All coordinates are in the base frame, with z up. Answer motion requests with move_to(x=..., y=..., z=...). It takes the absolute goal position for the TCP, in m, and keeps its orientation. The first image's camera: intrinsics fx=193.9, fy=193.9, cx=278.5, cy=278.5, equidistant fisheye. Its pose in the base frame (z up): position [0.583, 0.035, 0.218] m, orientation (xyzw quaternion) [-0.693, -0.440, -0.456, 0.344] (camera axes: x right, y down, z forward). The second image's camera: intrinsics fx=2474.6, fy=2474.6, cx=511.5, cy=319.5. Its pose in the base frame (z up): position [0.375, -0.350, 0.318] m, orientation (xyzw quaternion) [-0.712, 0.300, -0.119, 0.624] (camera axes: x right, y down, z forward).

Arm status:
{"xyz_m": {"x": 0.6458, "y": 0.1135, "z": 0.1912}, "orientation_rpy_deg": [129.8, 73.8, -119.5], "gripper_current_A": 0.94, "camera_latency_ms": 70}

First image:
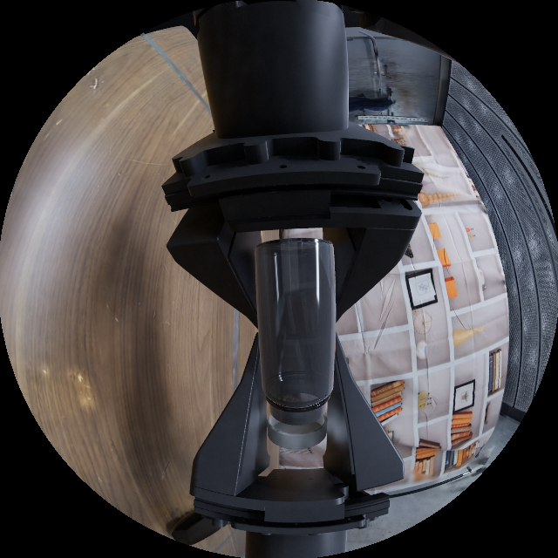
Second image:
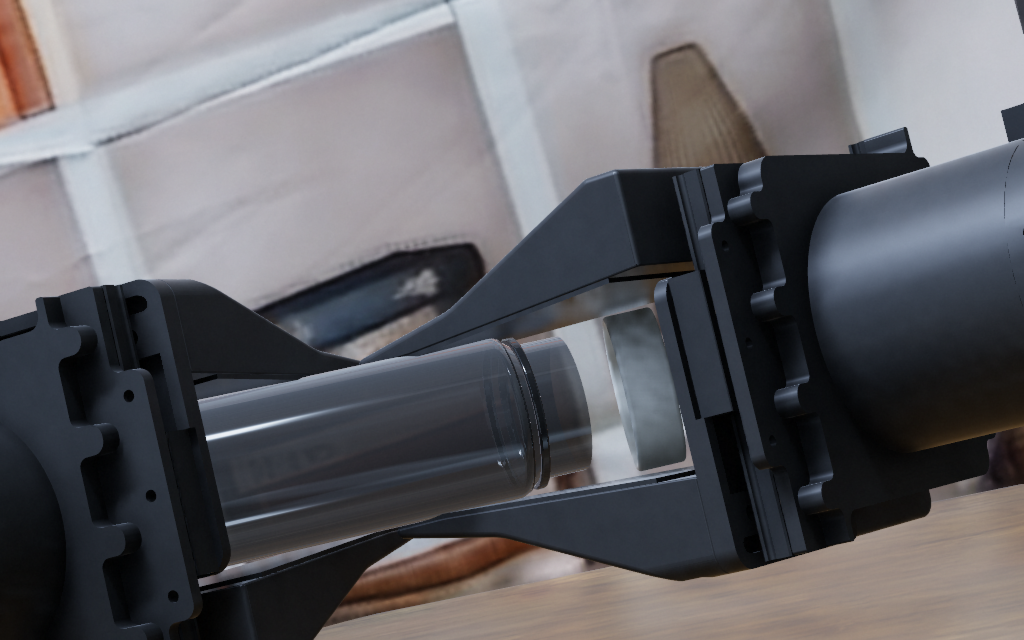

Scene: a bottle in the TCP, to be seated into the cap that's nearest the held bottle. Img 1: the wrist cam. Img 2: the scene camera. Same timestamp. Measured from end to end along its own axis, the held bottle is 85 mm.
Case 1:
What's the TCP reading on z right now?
0.1912
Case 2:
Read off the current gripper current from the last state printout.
0.94 A
